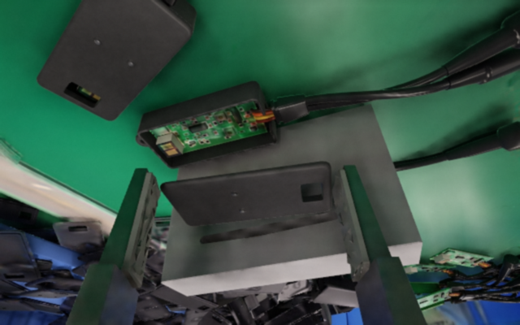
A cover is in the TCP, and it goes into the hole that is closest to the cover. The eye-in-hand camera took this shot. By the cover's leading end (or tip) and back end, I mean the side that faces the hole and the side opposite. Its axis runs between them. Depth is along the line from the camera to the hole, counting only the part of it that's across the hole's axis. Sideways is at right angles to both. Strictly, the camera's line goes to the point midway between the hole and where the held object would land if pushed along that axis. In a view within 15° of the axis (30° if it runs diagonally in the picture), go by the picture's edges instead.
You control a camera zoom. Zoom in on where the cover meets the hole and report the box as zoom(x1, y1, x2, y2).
zoom(170, 85, 410, 325)
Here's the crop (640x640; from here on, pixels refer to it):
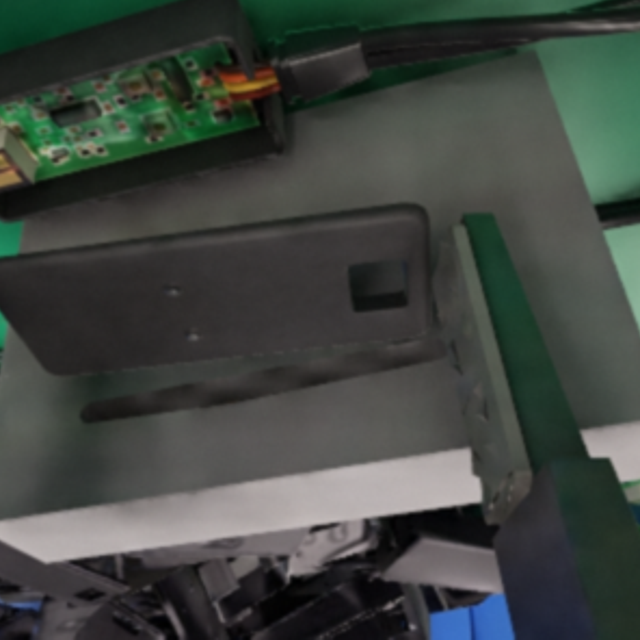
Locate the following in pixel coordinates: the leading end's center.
(235,356)
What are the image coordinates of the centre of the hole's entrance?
(254,385)
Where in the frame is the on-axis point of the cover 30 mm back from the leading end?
(196,257)
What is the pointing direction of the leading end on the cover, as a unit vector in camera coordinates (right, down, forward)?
[0.18, 0.62, 0.76]
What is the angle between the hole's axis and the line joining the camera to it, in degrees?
30 degrees
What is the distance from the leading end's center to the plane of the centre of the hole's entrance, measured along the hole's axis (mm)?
7 mm
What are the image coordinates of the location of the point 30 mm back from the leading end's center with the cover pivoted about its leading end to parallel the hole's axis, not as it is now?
(168,266)
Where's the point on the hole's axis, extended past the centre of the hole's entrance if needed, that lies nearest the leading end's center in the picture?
(243,369)
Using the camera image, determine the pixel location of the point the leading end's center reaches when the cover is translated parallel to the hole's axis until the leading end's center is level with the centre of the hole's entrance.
(247,372)
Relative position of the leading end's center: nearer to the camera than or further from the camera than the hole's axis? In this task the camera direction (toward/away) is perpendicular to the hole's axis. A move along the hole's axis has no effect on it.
further
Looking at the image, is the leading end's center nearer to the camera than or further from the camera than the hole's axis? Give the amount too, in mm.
further, 3 mm
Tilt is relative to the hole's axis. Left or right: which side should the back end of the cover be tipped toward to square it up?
Left
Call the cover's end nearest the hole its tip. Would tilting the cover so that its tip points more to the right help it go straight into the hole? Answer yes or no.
yes
